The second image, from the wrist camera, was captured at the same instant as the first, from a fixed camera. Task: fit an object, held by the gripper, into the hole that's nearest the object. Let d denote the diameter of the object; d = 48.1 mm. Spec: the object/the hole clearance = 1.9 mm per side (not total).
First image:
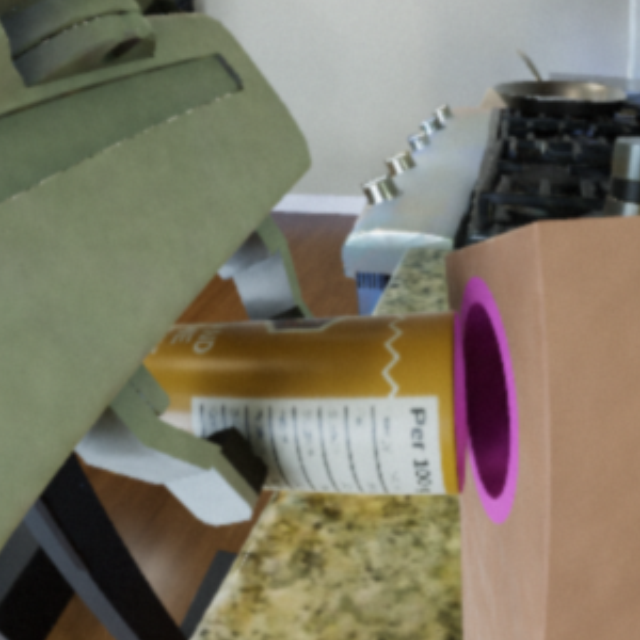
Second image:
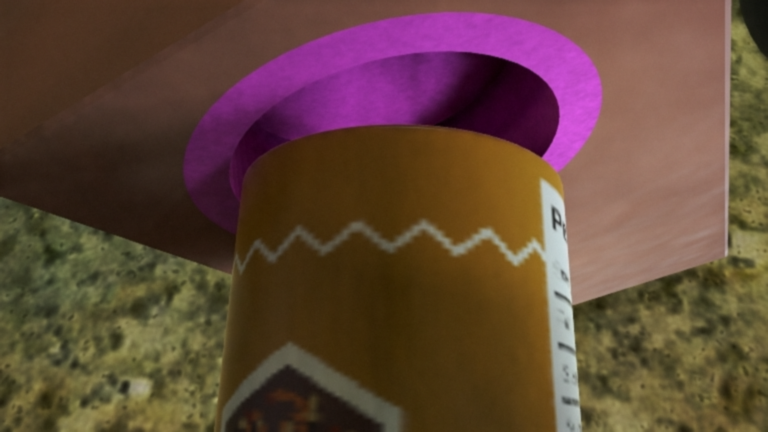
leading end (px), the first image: [461, 402]
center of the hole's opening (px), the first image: [483, 400]
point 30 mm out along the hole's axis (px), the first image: [368, 411]
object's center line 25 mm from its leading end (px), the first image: [367, 404]
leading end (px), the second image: [401, 197]
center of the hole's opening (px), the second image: [397, 164]
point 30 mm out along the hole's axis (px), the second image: [441, 348]
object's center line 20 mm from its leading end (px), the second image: [398, 326]
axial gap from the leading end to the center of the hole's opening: 5.7 mm
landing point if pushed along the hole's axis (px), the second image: [394, 165]
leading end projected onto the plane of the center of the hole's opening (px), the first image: [482, 399]
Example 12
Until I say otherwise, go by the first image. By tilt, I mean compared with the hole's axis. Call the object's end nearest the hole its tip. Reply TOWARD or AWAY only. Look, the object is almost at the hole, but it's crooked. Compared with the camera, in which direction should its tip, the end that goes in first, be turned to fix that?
AWAY
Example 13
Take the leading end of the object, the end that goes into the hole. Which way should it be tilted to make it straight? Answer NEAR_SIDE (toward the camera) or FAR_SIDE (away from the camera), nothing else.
FAR_SIDE
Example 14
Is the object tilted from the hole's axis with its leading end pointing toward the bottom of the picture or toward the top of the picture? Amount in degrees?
down, 4°
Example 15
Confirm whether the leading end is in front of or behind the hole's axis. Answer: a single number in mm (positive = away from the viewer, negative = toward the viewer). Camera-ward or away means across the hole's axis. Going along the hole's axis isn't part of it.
0.5
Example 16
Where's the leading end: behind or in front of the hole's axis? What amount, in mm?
behind, 0.5 mm
